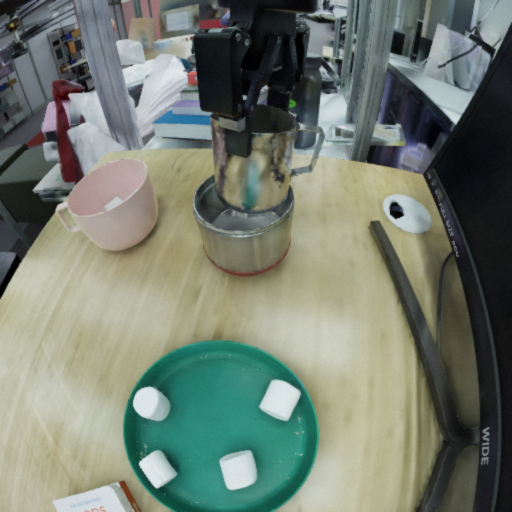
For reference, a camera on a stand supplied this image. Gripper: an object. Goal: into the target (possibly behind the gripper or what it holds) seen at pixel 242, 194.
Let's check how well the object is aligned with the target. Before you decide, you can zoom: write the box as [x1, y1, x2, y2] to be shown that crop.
[90, 90, 290, 290]
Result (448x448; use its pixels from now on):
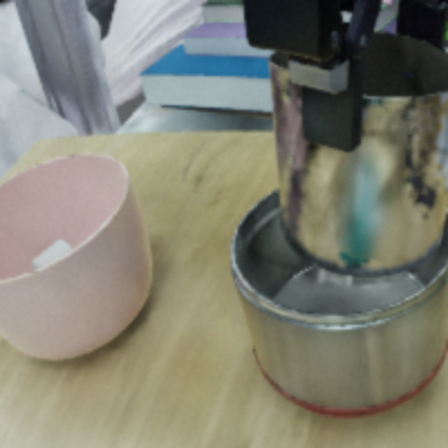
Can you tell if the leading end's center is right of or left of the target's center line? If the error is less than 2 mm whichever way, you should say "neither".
right
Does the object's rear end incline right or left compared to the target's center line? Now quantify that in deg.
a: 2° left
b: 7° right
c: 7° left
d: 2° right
b
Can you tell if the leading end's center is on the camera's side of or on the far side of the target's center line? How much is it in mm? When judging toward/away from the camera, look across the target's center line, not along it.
camera's side, 1 mm
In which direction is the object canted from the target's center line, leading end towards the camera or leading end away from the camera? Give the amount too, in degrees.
away, 1°
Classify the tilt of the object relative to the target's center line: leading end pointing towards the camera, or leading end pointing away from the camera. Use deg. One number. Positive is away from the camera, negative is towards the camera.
1
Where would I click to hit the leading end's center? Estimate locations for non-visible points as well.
[361, 221]
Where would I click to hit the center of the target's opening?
[342, 233]
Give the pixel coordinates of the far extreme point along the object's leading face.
[357, 175]
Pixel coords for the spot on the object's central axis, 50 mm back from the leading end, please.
[370, 133]
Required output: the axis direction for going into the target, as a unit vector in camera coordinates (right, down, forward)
[0.03, 0.60, 0.80]
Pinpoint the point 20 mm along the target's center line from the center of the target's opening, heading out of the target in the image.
[339, 201]
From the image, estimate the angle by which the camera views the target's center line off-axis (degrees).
51°
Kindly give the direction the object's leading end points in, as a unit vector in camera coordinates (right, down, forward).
[-0.09, 0.59, 0.80]
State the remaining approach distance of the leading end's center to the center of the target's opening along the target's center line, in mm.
8 mm
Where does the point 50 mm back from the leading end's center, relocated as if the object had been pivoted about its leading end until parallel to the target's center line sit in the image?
[357, 132]
